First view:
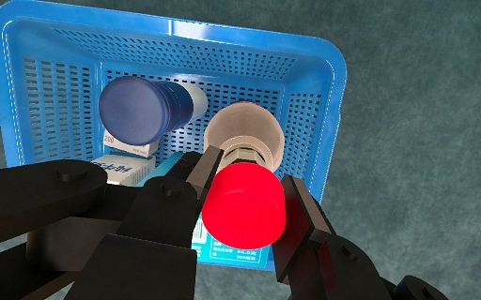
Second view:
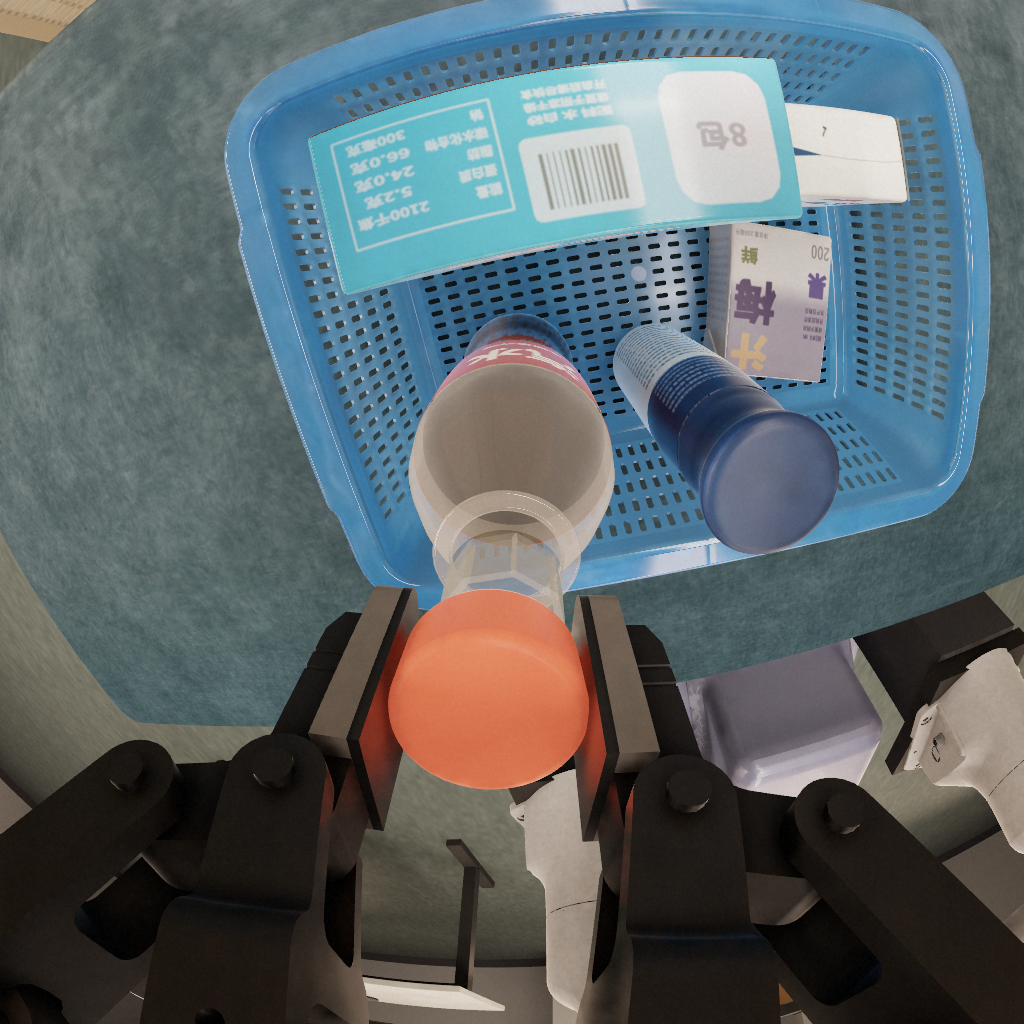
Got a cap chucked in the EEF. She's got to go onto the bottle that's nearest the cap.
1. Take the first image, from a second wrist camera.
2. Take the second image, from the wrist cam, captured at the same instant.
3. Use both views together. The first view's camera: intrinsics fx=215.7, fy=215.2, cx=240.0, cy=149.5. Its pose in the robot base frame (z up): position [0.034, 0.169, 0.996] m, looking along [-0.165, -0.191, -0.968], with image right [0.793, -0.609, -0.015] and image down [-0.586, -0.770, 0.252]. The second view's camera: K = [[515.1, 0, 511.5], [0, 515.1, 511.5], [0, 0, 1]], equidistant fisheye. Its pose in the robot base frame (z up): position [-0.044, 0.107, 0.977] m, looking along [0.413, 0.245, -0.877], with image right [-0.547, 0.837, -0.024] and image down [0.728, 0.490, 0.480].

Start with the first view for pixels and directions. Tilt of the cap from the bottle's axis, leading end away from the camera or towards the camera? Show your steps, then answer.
If it were straight, the cap would be seen about 26° from end-on
It's seen about 39° from end-on
Its tail end leans 39 - 26 = 13° away from the camera, so its leading end points towards the camera
So: towards

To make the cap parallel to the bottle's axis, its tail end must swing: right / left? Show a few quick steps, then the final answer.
Leading end at (246, 191)
10 mm back along its center line: (244, 209)
If it were straight, that would be at (247, 204)
The difference has a component of 3.1 px left
At about 2.75 px/mm, that's 3.1 / 2.75 = 1.1 mm
Its tail end leans asin(1.1 / 10) = 6° that way, so its leading end points right
So: right
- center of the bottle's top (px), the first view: (243, 179)
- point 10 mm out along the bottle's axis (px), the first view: (243, 189)
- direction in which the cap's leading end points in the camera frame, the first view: [0.12, -0.46, 0.88]
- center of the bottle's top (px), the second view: (502, 621)
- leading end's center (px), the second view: (491, 664)
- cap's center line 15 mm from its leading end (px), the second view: (488, 717)
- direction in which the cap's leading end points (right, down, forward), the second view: [-0.01, -0.25, 0.97]
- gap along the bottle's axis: 11.3 mm
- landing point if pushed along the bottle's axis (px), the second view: (494, 621)
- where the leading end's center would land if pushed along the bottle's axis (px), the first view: (246, 181)
